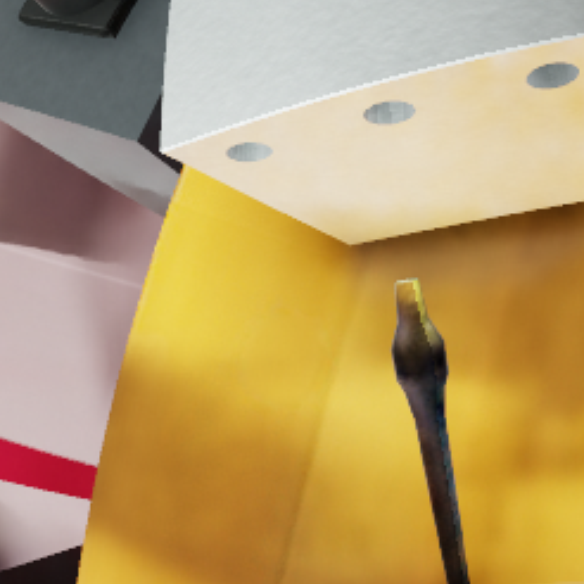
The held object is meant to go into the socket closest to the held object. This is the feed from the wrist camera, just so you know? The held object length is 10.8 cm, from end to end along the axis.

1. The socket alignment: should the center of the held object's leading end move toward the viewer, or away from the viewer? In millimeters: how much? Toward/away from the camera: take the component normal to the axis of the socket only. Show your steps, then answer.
Leading end at (406, 280), socket at (389, 113)
Gap along the axis ≈ 31.4 mm
Pushed straight in, it lands at (387, 108)
Its miss has a component of 5.3 px toward the viewer
Scale that way ≈ 2.52 px/mm
Offset = 5.3 / 2.52 = 2.1 mm
Answer: Away, 2.1 mm
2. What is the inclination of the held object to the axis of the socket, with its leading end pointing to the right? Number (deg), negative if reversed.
-3
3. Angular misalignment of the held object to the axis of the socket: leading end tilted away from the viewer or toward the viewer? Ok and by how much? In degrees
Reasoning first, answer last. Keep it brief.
If it were straight, the held object would be seen about 79° from end-on
It's seen about 96° from end-on
Its tail end leans 96 - 79 = 17° away from the viewer, so its leading end points toward the viewer
Answer: Toward, 17°
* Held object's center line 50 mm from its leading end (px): (451, 548)
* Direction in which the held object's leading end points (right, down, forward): [-0.16, -0.98, -0.13]
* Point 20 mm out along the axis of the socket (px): (400, 217)
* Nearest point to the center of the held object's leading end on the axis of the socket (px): (408, 283)
